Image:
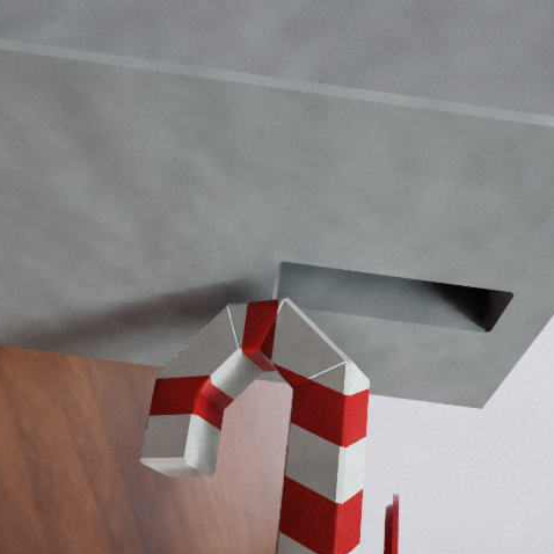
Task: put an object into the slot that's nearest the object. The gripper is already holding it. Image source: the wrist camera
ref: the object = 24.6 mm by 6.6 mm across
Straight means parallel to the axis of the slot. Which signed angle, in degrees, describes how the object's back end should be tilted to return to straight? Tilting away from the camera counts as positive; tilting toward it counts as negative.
-6°
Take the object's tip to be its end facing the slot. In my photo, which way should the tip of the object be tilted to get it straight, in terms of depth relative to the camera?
Away from the camera
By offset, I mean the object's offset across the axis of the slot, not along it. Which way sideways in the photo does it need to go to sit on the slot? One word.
right
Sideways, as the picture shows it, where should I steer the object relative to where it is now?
Further right
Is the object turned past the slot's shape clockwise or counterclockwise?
counterclockwise
